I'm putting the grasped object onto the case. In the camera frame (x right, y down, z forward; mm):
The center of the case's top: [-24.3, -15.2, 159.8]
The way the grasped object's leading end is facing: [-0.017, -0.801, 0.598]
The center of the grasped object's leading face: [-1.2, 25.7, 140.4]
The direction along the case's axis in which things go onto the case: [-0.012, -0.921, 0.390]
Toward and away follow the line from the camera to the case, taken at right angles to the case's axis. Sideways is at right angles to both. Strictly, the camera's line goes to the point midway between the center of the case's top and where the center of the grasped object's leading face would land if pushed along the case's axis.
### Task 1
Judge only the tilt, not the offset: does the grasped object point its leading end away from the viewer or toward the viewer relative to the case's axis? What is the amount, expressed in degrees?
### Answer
Away, 14°

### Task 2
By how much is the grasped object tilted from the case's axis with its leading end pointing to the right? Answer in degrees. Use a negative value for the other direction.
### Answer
1

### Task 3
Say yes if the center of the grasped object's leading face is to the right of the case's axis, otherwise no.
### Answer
Yes

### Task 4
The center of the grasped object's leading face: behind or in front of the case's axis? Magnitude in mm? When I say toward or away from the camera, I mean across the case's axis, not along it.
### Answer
In front, 4 mm
